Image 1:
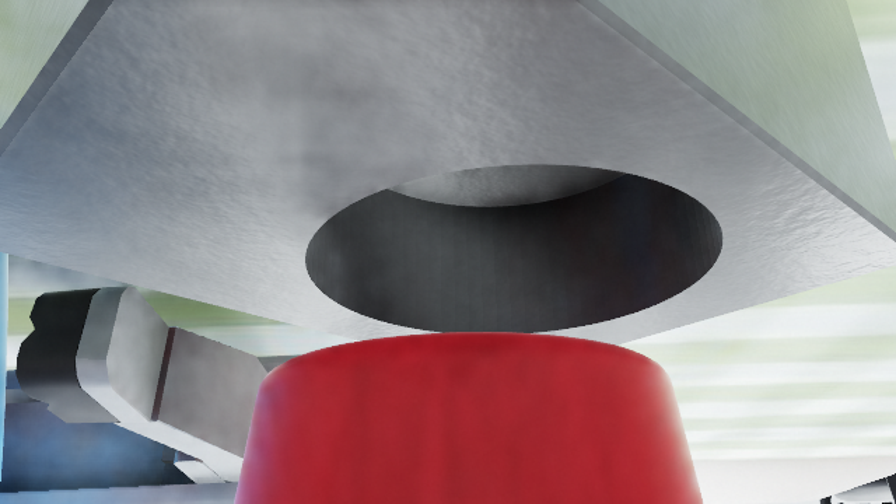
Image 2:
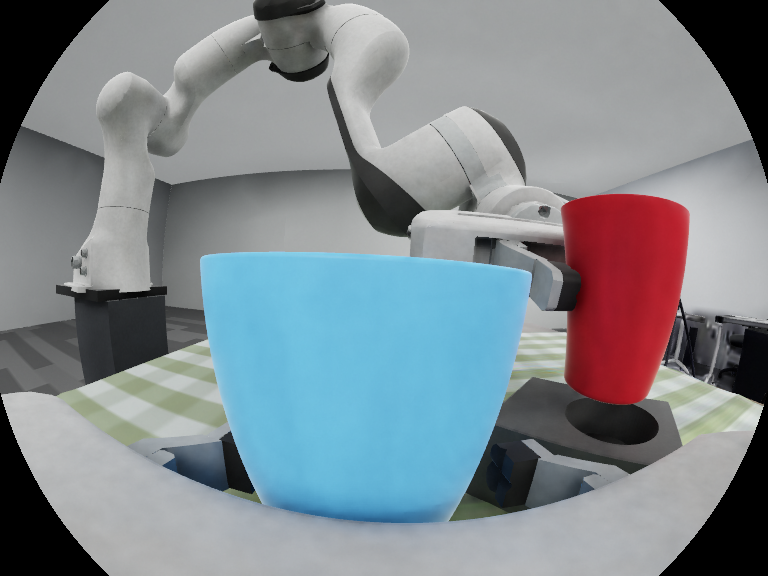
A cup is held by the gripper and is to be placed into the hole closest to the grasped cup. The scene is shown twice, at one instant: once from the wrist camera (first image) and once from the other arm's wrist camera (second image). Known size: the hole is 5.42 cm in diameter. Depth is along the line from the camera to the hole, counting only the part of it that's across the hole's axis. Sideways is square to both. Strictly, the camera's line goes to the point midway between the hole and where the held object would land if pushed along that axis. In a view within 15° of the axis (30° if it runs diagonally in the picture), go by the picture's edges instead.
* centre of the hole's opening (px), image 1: (510, 270)
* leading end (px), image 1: (463, 380)
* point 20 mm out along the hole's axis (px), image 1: (519, 419)
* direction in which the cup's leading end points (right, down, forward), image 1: [-0.02, -0.93, 0.37]
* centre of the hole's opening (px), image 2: (612, 417)
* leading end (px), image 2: (605, 384)
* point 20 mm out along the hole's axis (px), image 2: (623, 380)
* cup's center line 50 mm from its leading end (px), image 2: (624, 281)
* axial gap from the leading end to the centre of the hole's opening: 16.4 mm
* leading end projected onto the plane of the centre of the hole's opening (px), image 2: (597, 415)
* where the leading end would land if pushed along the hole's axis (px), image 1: (460, 255)

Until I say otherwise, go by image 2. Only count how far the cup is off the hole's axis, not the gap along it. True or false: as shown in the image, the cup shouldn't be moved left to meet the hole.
True

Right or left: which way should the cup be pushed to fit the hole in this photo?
It should be pushed to the right.

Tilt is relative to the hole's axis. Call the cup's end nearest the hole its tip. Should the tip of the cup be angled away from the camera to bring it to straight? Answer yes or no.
no

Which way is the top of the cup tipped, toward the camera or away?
toward

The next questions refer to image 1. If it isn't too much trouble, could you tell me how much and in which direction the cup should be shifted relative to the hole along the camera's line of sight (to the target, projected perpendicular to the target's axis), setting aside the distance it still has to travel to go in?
5.6 mm away from the camera

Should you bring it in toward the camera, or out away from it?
Out away from it
